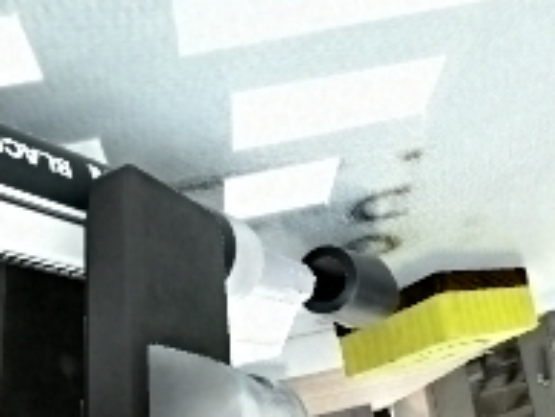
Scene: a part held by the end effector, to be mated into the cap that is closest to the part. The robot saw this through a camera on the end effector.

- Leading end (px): (295, 284)
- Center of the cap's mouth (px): (324, 279)
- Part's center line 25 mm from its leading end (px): (234, 265)
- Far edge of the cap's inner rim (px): (305, 273)
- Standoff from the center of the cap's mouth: 12.5 mm
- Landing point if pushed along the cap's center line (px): (320, 291)
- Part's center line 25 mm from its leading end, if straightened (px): (236, 266)
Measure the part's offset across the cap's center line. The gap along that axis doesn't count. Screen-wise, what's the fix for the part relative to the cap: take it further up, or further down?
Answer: Take it further up on the screen.
